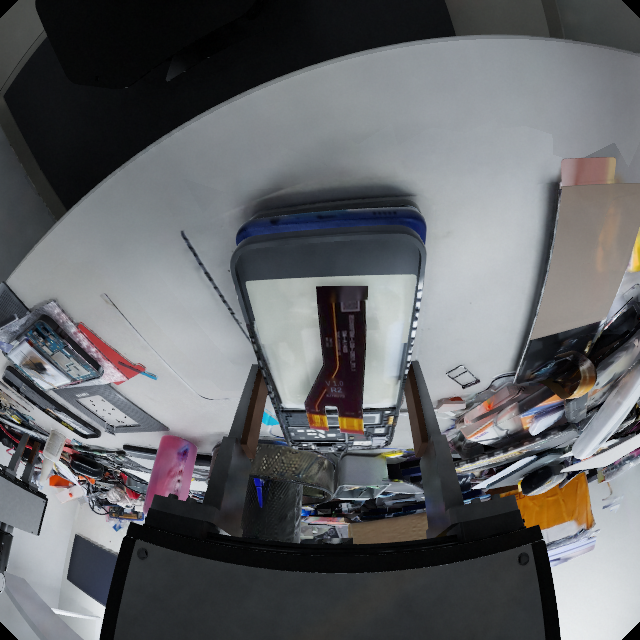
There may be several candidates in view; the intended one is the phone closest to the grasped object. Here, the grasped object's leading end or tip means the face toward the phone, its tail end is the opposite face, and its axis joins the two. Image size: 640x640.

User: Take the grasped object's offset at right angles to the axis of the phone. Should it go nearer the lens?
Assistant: Yes
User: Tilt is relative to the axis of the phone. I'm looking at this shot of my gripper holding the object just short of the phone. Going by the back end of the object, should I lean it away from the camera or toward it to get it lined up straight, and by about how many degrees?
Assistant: Away from the camera, 4°
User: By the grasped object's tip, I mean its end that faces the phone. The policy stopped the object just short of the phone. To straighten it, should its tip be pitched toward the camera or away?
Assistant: Its tip should be pitched toward the camera.
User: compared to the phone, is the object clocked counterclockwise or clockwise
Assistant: clockwise
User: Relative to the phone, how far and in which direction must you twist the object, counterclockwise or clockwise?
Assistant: Twist it 2° counterclockwise.
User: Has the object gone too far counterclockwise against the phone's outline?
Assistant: No
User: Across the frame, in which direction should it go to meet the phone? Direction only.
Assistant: right
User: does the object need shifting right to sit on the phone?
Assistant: yes
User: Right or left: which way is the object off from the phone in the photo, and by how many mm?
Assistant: Left, 4 mm
